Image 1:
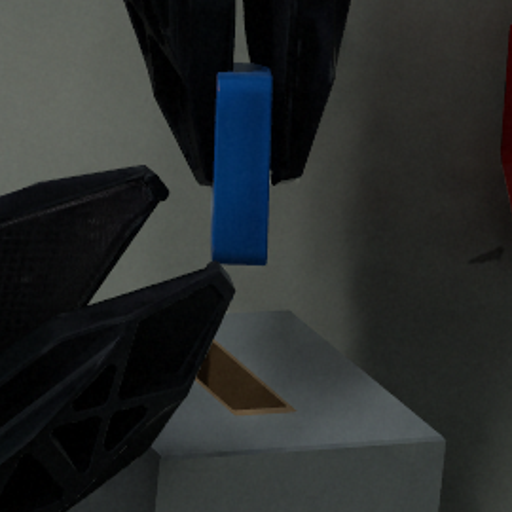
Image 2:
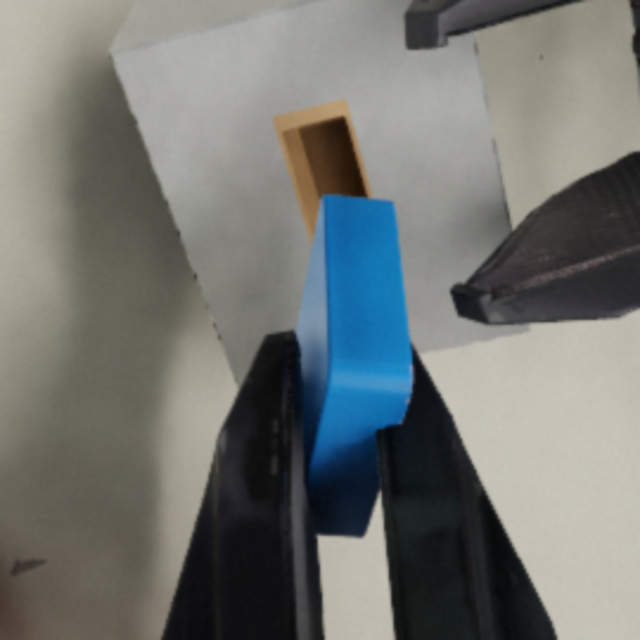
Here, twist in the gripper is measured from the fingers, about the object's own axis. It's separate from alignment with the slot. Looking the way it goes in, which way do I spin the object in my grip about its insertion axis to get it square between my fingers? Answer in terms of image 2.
Counterclockwise

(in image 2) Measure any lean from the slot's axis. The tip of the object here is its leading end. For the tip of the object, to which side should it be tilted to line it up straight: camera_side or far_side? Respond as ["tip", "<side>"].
["tip", "far_side"]

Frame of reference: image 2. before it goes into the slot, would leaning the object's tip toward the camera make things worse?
yes

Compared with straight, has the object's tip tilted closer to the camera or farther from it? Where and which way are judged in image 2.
Closer to the camera.

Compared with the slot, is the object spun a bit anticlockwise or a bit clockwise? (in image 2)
clockwise

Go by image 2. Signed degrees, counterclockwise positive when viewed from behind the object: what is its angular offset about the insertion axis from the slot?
-23

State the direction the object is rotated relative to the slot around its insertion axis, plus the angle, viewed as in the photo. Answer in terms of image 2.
clockwise, 23°

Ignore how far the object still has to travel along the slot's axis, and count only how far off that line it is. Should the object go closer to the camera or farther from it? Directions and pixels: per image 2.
Farther

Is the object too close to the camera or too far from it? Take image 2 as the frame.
Too close

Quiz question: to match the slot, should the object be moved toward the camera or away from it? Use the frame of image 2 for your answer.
Away from it
